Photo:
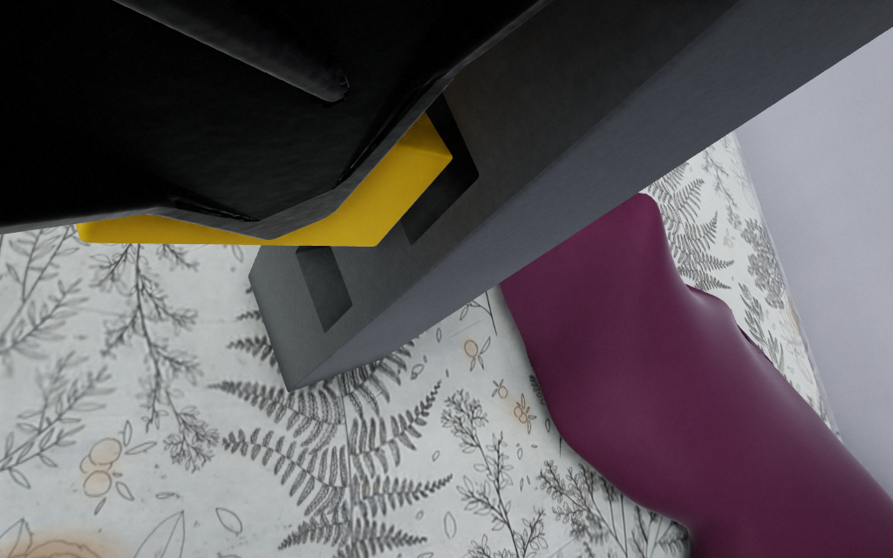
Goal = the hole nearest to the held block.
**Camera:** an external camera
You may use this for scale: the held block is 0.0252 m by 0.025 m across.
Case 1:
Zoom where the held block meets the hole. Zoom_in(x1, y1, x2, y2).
zoom_in(160, 0, 610, 450)
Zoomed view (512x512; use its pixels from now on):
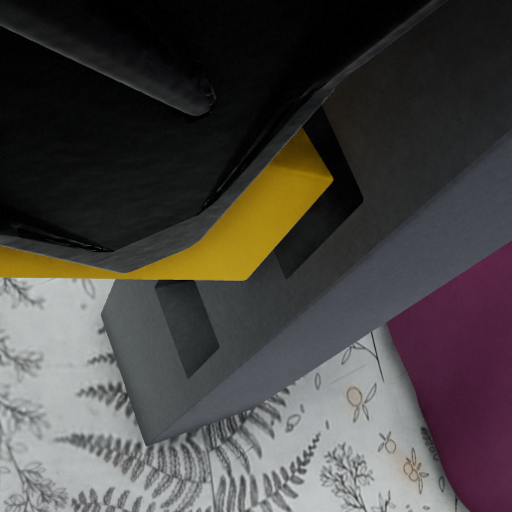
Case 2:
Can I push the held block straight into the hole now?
No. Swing the held block's rear end 12° toward the bottom of the picture and 13° further from the camera, pivoting on its leading end. Roll it 11° clockwise, as seen from its rear end. Then guide it straight in.
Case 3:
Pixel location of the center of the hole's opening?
(289, 171)
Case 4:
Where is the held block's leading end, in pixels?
(257, 177)
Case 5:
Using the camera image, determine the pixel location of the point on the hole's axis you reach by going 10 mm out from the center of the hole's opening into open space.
(238, 176)
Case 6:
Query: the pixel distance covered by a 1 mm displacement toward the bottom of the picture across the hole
5.9
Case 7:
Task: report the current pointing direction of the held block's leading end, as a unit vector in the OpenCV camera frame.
[0.65, -0.04, 0.76]
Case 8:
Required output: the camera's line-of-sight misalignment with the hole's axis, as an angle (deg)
57
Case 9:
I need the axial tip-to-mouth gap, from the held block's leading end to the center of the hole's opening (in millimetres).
6.2
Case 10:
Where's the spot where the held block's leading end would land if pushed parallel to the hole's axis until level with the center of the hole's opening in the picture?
(288, 174)
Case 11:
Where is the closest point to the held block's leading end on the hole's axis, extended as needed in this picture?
(258, 174)
